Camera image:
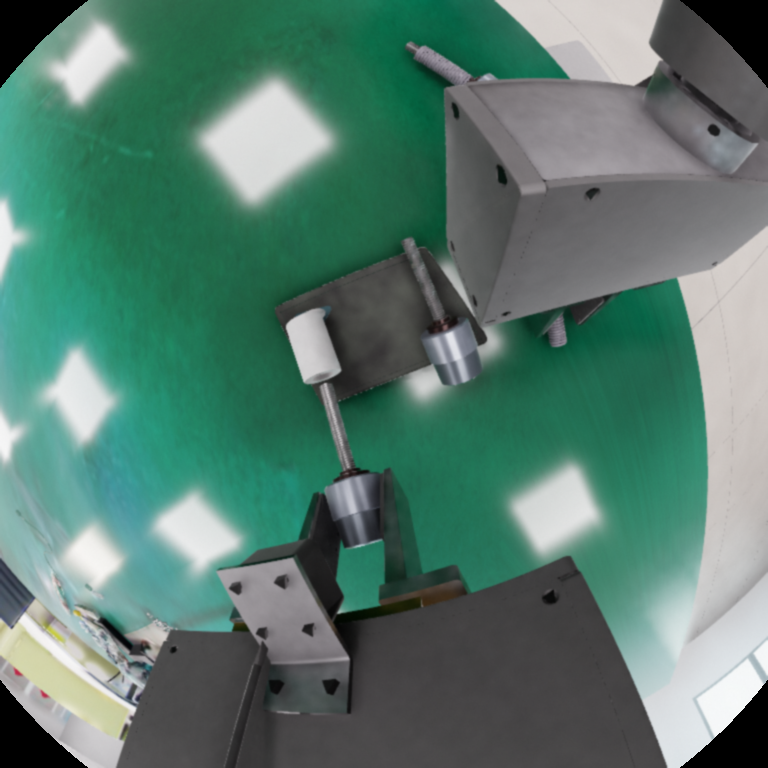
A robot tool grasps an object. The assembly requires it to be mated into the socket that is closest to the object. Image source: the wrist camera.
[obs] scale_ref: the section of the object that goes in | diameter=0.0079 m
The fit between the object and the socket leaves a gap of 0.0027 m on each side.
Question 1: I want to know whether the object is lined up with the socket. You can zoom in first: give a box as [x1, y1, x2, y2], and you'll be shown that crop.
[280, 340, 380, 440]
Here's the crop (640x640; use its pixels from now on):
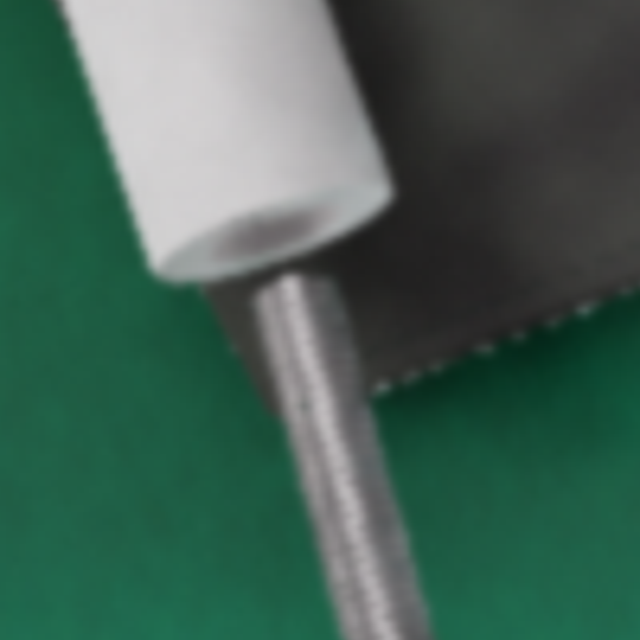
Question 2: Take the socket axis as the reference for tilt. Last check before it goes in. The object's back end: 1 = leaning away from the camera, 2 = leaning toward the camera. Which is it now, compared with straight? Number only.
2
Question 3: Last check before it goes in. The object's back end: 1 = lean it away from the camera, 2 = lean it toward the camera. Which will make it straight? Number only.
1
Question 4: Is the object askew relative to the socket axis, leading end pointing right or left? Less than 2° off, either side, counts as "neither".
right
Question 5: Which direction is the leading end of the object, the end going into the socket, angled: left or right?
right
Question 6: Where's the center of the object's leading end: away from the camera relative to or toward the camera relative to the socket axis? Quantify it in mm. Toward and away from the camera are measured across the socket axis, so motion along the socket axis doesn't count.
Unclear from this view: probably between 6 mm toward and 5 mm away. I'd look again from closer, or from another side.
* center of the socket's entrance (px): [274, 234]
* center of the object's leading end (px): [295, 295]
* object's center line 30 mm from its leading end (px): [376, 595]
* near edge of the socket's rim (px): [268, 218]
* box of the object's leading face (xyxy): [254, 273, 337, 316]
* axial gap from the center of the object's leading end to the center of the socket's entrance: 6 mm
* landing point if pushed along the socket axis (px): [274, 234]
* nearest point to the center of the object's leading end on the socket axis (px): [296, 295]
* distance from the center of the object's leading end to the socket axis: 0 mm
